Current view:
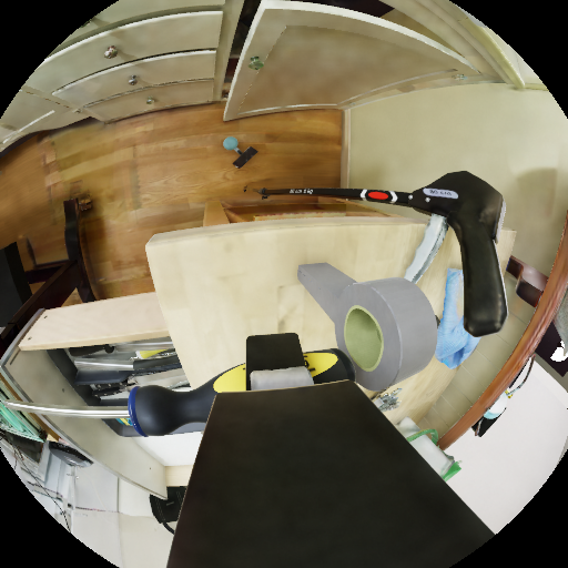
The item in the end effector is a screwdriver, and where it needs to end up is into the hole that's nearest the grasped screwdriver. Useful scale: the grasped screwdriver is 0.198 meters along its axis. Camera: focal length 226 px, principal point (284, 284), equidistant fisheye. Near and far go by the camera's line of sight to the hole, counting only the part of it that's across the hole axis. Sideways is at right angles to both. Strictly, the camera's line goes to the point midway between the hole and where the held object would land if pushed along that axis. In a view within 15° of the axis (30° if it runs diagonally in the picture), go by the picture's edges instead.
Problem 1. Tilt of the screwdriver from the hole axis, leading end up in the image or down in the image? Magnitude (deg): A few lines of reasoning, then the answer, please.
Leading end at (347, 369)
50 mm back along its center line: (241, 398)
If it were straight, that would be at (241, 396)
The difference has a component of 2.0 px down in the image
At about 2.35 px/mm, that's 2.0 / 2.35 = 0.9 mm
Its rear end leans asin(0.9 / 50) = 1° that way, so its leading end points up in the image
So: up, 1°

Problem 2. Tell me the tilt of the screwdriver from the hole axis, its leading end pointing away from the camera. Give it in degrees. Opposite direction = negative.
0
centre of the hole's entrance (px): (361, 338)
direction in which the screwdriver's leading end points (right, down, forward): [0.94, -0.13, 0.30]
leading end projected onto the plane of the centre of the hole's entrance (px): (362, 364)
